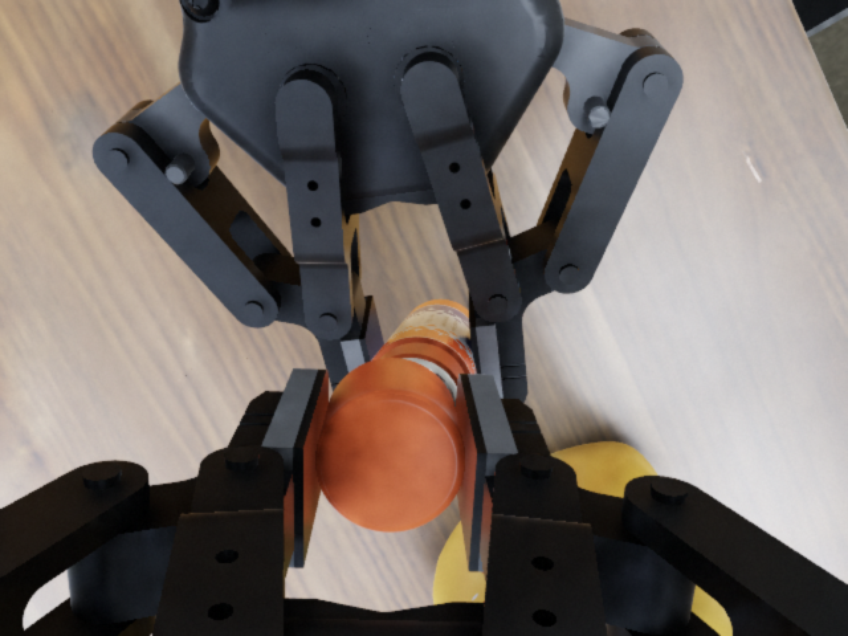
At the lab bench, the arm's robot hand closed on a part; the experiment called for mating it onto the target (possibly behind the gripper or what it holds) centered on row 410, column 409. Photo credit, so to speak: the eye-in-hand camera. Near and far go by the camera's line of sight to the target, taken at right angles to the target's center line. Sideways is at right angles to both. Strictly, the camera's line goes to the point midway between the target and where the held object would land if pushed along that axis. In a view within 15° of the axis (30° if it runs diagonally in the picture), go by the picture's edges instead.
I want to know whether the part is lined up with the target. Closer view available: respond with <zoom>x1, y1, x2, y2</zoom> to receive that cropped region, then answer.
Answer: <zoom>320, 310, 540, 530</zoom>
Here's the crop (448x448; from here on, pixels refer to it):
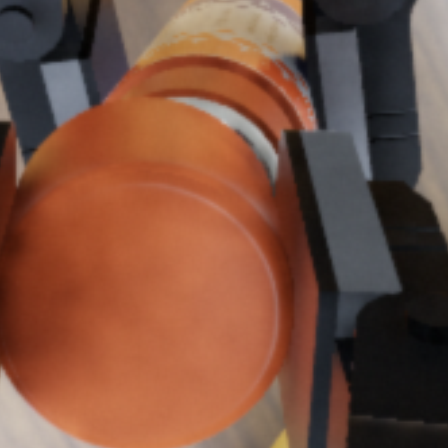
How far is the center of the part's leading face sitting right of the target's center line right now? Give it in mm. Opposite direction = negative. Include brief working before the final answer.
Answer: Leading end at [144, 225], target at [181, 204]
Gap along the axis ≈ 9.5 mm
Pushed straight on, it lands at [157, 202]
Its miss has a component of 22.3 px left
Scale that way ≈ 9.18 px/mm
Offset = 22.3 / 9.18 = 2.4 mm
Answer: -2.4
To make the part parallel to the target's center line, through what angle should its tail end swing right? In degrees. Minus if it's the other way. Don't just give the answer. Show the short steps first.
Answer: Leading end at [144, 225]
20 mm back along its center line: [143, 296]
If it were straight, that would be at [112, 285]
The difference has a component of 32.1 px right
At about 11.05 px/mm, that's 32.1 / 11.05 = 2.9 mm
Its tail end leans asin(2.9 / 20) = 8° that way, so its leading end points left
Answer: -8
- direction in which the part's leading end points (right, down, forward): [-0.03, -0.19, 0.98]
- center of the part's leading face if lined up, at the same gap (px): [170, 227]
